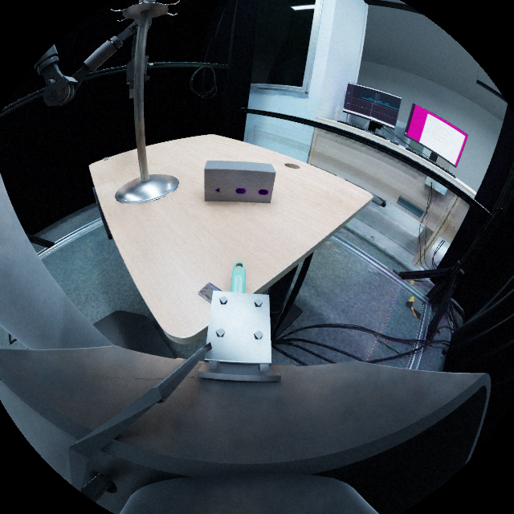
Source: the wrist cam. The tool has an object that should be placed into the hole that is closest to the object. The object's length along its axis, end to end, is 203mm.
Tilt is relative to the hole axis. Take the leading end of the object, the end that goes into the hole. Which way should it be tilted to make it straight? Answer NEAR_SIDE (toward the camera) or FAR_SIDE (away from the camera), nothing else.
FAR_SIDE

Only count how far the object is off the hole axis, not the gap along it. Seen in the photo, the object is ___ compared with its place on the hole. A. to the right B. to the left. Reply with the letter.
B

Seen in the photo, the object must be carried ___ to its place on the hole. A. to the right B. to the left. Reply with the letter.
A

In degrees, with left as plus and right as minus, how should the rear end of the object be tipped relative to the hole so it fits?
-7°

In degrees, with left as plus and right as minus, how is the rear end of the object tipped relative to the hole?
+7°

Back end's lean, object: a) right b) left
b
